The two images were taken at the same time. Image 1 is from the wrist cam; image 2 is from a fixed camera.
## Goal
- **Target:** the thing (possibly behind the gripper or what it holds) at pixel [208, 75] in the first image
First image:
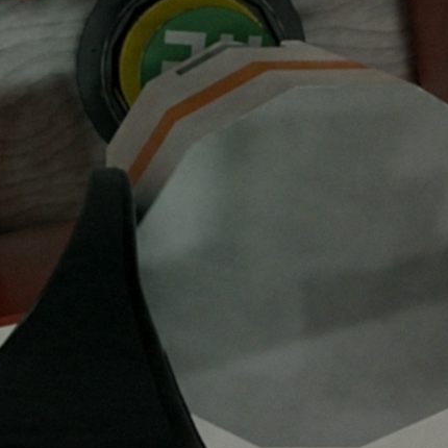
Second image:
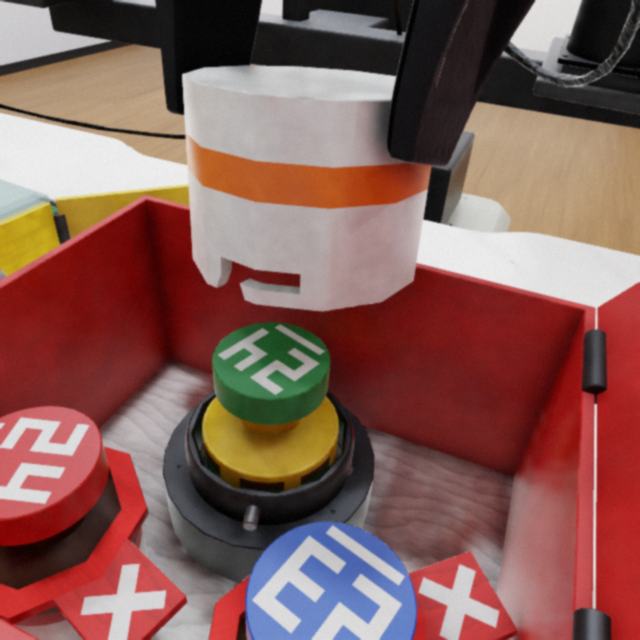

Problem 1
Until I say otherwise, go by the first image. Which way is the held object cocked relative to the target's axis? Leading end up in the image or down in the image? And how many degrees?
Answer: up, 6°
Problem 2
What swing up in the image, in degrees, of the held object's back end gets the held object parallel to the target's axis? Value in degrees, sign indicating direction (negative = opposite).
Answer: 6
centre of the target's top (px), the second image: x=271, y=356
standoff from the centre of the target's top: 19.7 mm
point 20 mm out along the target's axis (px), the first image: x=222, y=82
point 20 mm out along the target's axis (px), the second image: x=272, y=298
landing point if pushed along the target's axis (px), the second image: x=302, y=313
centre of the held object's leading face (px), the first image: x=246, y=182
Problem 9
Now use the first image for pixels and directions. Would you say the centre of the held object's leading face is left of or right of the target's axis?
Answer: right
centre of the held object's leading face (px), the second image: x=305, y=259
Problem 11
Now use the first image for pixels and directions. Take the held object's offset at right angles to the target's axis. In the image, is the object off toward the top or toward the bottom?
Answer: Bottom
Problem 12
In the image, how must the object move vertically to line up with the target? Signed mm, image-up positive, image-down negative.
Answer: +21.9 mm
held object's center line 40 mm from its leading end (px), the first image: x=312, y=260
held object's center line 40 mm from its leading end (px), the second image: x=312, y=114
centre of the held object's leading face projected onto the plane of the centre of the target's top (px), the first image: x=230, y=164
